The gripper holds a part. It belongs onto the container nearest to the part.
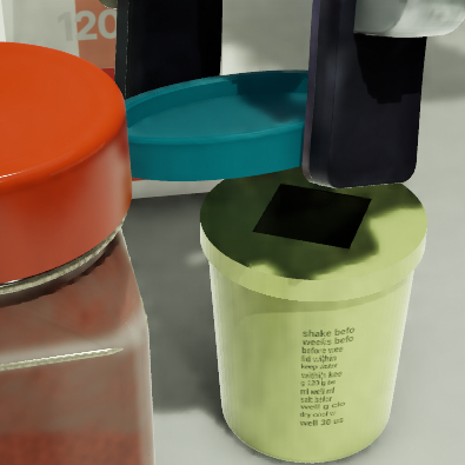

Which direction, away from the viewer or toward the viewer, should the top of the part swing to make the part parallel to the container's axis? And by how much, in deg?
toward, 13°
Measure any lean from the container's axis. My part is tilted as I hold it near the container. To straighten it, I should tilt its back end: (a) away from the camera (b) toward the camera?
b
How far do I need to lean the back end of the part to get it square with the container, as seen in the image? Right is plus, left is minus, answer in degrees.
8°
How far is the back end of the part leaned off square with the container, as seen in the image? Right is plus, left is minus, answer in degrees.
-8°
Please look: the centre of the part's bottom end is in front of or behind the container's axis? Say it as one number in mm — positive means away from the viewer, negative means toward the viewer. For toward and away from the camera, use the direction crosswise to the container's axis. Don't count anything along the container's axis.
-5.5
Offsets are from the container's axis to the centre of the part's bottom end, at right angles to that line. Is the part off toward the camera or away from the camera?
toward the camera
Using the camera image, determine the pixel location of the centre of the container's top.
(313, 214)
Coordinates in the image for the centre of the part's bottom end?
(237, 139)
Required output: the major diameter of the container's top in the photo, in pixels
228 px
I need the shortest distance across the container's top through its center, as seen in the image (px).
121 px
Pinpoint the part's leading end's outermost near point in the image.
(227, 178)
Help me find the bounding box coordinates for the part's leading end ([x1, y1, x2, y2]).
[103, 104, 371, 181]
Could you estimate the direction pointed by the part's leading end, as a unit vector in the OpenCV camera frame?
[0.12, 0.94, 0.33]
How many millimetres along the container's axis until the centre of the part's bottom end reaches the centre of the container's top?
19.9 mm
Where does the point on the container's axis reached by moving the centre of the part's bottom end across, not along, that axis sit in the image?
(316, 127)
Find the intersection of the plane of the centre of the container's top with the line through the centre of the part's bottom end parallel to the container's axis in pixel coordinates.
(237, 228)
